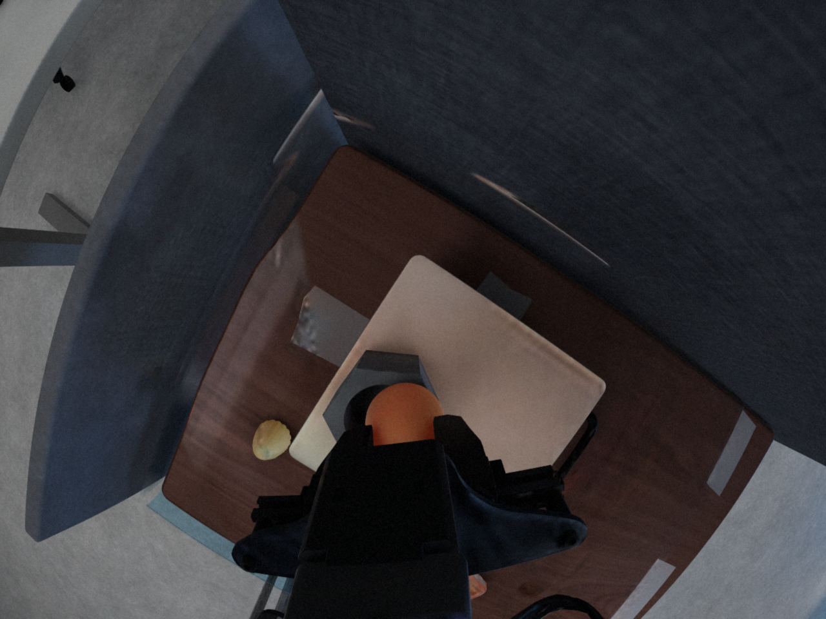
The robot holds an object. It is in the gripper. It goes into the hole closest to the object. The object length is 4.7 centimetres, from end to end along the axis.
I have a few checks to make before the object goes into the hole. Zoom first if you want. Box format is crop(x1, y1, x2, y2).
crop(300, 300, 510, 510)
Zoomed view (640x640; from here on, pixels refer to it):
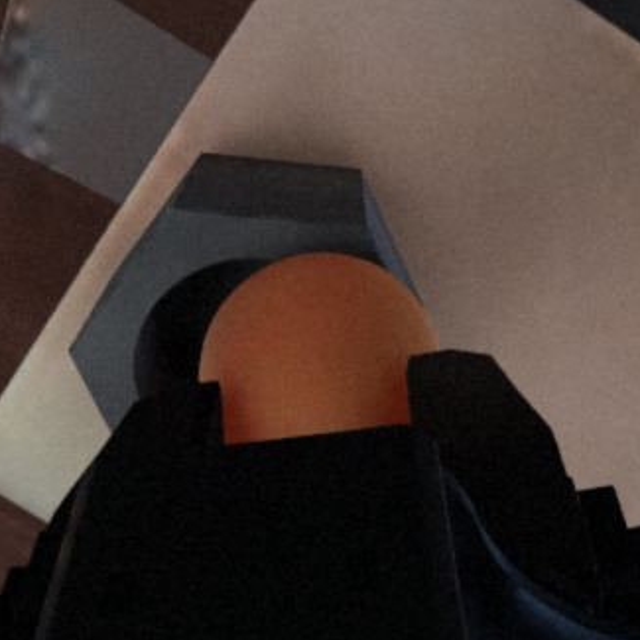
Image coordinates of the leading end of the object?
(323, 365)
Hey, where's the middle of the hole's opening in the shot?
(254, 374)
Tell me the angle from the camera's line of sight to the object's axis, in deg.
20.3°
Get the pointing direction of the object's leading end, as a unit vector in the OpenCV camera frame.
[-0.01, -0.09, 1.00]
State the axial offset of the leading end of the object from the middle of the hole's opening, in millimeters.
1.5 mm
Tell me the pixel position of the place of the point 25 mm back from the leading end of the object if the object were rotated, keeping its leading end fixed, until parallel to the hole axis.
(322, 429)
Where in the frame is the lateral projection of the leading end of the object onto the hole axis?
(253, 378)
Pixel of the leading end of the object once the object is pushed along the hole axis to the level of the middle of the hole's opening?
(323, 362)
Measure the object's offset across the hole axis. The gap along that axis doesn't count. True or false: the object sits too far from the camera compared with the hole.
False
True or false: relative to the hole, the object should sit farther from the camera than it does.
True
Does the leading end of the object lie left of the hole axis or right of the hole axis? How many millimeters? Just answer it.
right, 10.4 mm
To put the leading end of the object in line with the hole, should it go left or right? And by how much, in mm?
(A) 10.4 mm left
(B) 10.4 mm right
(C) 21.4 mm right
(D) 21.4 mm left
A
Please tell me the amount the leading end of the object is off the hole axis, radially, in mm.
10.8 mm
